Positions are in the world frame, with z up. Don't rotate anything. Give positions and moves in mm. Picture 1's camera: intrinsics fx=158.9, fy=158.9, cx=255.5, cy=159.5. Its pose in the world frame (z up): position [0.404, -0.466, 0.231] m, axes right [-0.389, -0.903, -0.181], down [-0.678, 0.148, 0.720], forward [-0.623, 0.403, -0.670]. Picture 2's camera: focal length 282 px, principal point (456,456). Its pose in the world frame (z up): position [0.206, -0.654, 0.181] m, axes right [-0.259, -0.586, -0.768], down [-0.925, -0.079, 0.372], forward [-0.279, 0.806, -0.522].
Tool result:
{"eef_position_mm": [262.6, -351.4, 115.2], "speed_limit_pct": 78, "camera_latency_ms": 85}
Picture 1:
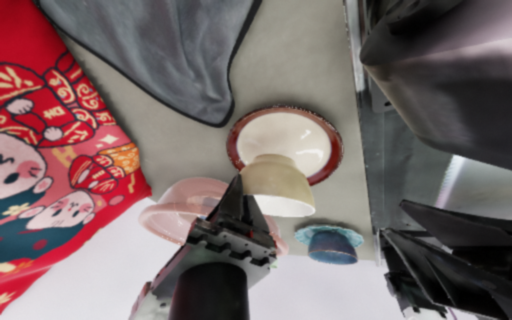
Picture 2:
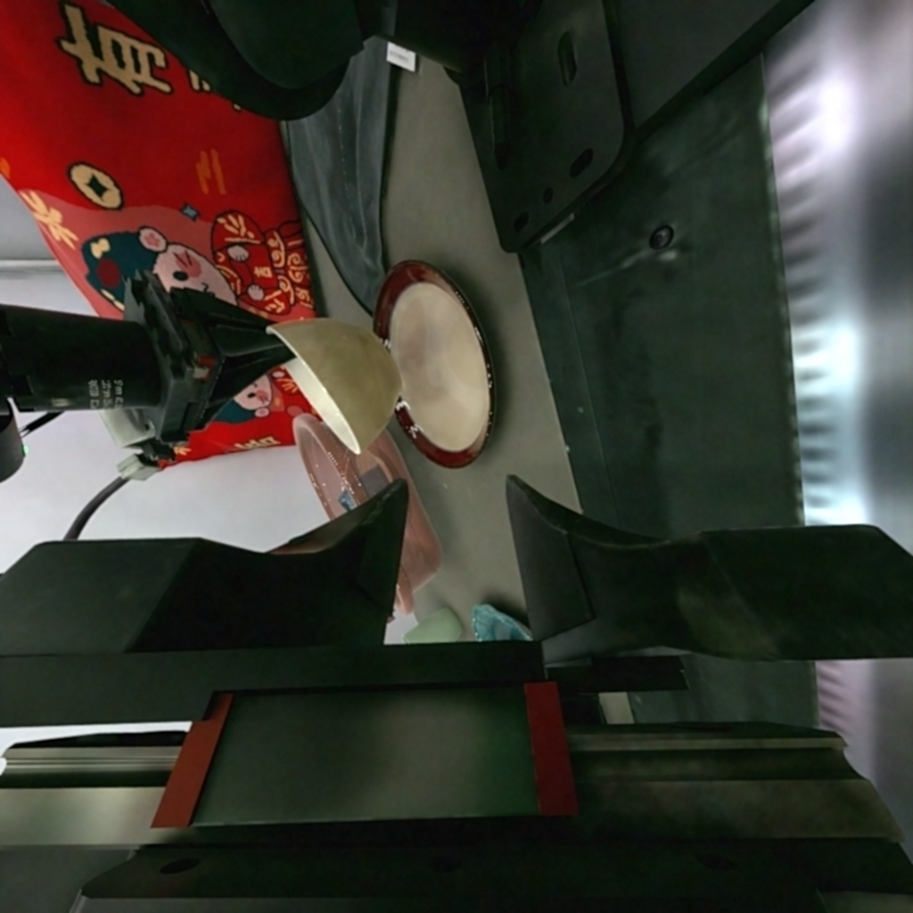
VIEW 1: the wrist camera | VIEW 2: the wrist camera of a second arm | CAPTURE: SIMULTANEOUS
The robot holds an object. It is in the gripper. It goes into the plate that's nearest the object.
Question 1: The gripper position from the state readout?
[262.6, -351.4, 115.2]
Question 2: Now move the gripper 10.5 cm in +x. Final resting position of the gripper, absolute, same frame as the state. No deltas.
[367.6, -351.4, 115.2]
